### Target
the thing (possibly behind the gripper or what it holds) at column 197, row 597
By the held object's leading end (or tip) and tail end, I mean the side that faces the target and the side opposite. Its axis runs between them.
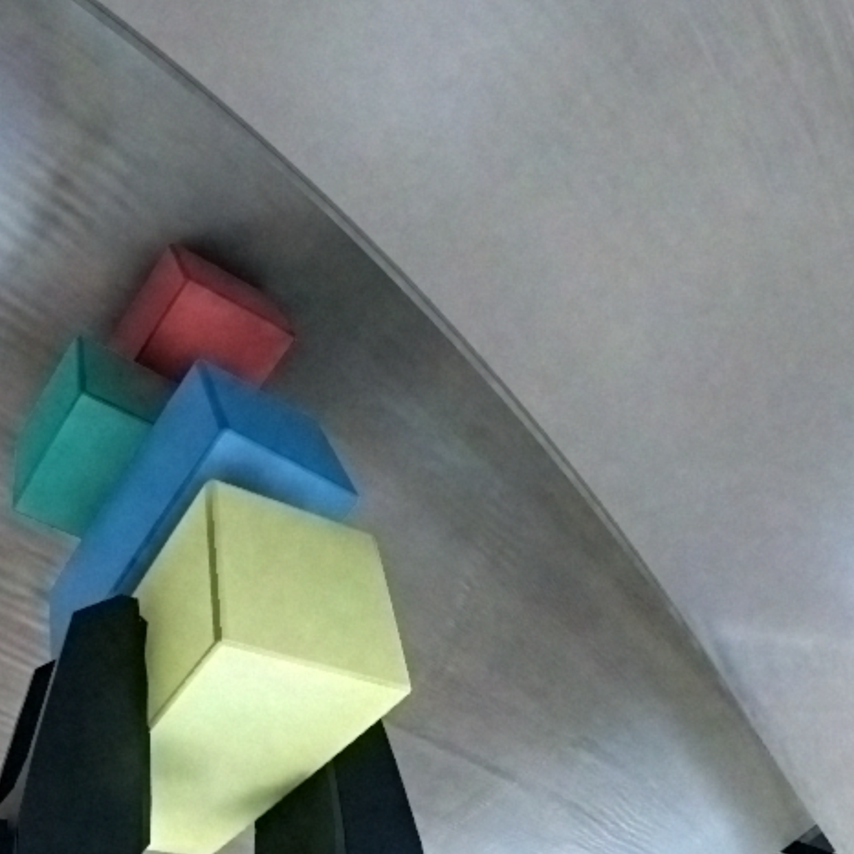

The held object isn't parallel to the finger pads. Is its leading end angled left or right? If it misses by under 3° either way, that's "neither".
neither
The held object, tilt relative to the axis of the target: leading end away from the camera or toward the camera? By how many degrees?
toward, 9°
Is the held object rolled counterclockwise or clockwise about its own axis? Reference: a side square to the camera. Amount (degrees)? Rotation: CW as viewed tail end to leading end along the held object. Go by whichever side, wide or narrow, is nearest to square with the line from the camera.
clockwise, 28°
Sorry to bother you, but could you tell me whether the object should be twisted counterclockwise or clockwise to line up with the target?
Clockwise
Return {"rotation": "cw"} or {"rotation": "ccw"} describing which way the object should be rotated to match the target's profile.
{"rotation": "cw"}
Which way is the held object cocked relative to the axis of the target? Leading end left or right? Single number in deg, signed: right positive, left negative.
9
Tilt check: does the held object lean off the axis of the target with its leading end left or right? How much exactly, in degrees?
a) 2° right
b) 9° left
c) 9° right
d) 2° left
c
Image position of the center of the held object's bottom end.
(202, 625)
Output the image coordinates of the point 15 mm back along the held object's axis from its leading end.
(206, 702)
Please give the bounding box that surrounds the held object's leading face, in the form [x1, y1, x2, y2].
[63, 473, 377, 729]
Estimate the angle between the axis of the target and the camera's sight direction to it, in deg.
41°
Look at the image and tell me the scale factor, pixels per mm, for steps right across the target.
5.8
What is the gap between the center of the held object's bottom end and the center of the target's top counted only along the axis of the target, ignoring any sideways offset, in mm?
8 mm
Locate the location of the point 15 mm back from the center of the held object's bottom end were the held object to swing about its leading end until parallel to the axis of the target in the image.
(218, 690)
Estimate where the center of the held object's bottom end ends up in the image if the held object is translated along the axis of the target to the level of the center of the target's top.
(195, 596)
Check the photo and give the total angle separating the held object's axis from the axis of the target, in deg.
12°
